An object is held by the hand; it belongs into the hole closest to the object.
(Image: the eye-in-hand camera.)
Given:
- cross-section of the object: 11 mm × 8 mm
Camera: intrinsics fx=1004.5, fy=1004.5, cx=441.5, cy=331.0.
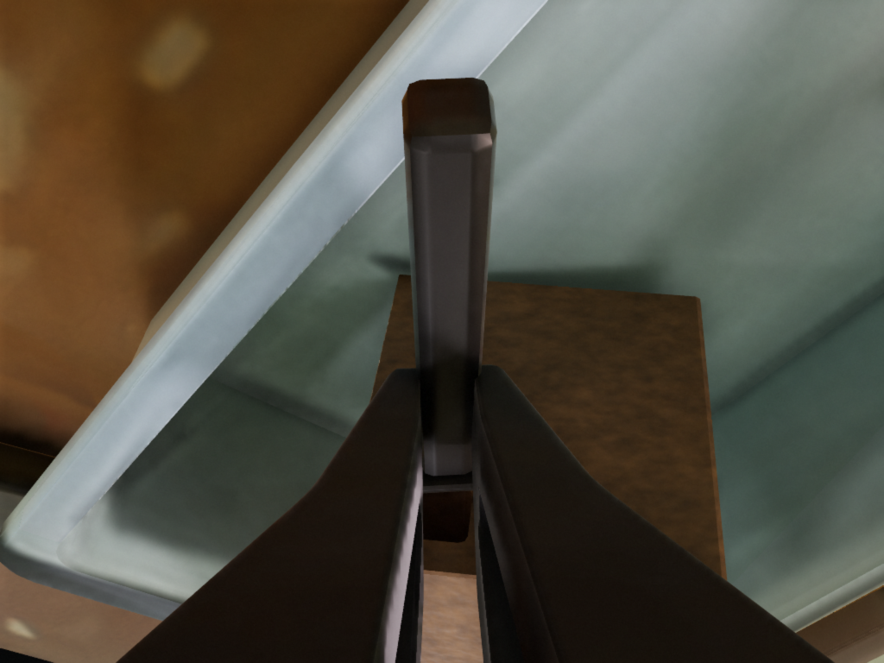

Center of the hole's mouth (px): (424, 509)
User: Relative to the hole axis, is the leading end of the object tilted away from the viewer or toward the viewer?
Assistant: Away
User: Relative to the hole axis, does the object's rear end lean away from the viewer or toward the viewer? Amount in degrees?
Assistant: Toward, 16 deg
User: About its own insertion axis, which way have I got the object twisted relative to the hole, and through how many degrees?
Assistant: Counterclockwise, through 10 degrees.
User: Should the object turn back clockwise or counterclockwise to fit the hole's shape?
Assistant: clockwise
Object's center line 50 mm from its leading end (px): (432, 250)
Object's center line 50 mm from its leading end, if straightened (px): (431, 147)
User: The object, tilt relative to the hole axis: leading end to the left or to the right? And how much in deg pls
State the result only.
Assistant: 0 deg
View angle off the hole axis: 36 deg
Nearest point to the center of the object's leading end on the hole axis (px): (423, 488)
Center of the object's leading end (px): (436, 466)
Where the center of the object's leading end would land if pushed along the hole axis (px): (436, 487)
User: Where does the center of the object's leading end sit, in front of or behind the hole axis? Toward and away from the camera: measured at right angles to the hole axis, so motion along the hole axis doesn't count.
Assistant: Behind
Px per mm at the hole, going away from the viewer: 6.2
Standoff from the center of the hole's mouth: 4.6 mm
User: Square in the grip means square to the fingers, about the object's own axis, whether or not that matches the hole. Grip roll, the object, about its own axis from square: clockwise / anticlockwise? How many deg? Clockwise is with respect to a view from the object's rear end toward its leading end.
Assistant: Anticlockwise, 2 deg
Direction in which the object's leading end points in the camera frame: [0.00, 0.50, 0.86]
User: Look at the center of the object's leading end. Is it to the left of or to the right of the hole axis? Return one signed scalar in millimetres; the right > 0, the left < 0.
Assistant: 1.8
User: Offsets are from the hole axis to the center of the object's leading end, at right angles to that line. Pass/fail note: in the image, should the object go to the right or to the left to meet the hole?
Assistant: To the left
